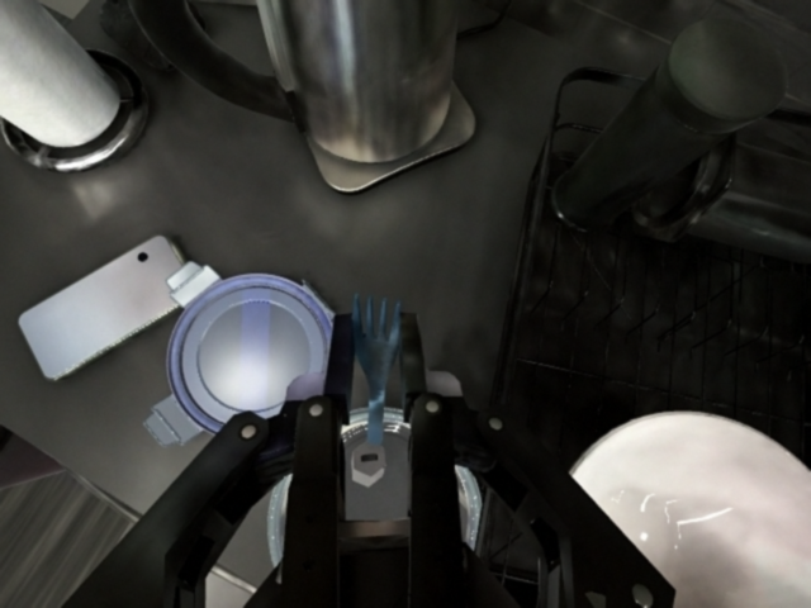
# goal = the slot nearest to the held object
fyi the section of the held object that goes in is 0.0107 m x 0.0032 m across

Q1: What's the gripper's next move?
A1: Swing the held object's tail end 3.8° to the right, pivoting on its leading end. Turn it 16.9° anticlockwise, as seen from its tail end. Shift the held object 1.6 mm to the left and 3.6 mm nearer to the camera. Then slide it straight in.
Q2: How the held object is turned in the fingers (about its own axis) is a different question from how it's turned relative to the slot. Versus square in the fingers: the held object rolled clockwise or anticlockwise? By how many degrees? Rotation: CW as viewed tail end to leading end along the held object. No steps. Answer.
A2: 11.7° clockwise
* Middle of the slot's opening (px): (369, 457)
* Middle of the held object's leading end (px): (374, 443)
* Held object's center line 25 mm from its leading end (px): (375, 431)
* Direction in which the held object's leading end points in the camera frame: [-0.07, 0.60, 0.79]
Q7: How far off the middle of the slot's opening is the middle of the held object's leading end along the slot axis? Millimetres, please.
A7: Can't tell exactly from this far: about 0 to 30 mm. A closer look would help.
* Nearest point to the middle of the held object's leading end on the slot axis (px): (371, 447)
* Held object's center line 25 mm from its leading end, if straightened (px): (377, 431)
